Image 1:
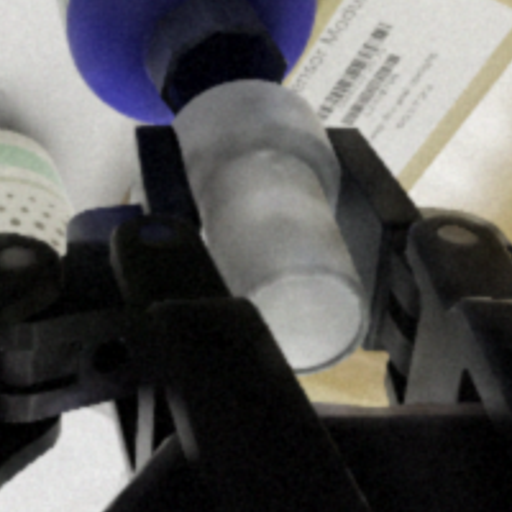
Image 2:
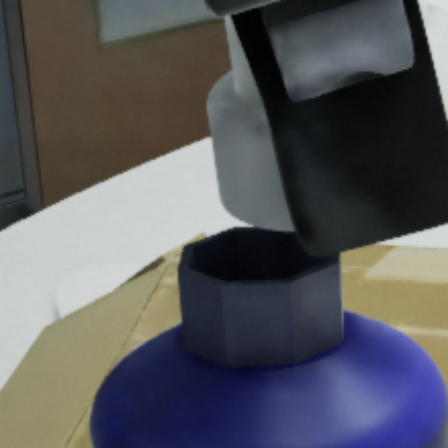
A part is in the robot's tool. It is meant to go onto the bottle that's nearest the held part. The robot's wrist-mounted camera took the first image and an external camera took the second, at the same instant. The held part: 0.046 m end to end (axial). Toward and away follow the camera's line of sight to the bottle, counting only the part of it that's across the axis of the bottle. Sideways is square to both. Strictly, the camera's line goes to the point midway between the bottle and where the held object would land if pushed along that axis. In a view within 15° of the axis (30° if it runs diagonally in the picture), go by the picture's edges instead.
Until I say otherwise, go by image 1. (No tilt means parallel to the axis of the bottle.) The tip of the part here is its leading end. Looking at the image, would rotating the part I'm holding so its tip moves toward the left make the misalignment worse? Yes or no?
No
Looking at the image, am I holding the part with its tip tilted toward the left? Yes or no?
No
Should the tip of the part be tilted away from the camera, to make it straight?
No
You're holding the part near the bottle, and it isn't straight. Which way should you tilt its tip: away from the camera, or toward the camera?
toward
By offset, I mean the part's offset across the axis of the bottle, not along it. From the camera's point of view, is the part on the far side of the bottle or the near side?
The far side
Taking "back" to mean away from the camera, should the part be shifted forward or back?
forward
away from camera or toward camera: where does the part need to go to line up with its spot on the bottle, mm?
toward camera, 9.5 mm
